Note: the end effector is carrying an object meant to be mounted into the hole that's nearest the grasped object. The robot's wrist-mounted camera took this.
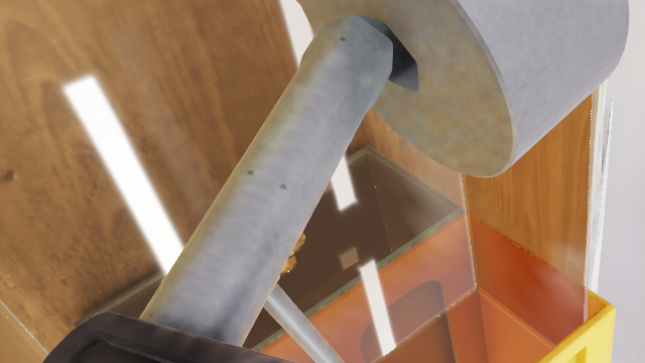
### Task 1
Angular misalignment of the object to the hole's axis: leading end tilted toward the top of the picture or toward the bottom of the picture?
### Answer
up

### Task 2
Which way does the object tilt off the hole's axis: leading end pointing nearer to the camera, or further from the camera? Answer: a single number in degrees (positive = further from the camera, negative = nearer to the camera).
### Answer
23

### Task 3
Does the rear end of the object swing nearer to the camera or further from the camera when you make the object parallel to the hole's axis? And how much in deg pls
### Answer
23 deg further

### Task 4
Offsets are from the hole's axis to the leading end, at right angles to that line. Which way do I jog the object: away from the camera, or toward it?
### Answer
away

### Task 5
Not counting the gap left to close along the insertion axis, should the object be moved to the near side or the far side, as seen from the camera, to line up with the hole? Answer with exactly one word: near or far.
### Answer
far

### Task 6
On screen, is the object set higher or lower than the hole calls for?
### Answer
higher

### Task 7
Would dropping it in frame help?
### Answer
Yes
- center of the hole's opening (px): [387, 53]
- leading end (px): [357, 47]
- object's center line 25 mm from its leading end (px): [303, 139]
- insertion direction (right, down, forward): [0.75, -0.64, 0.16]
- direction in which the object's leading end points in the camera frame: [0.42, -0.77, 0.48]
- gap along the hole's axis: 8 mm
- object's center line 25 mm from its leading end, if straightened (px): [261, 126]
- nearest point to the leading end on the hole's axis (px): [361, 75]
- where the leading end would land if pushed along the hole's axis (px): [385, 24]
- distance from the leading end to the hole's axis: 10 mm
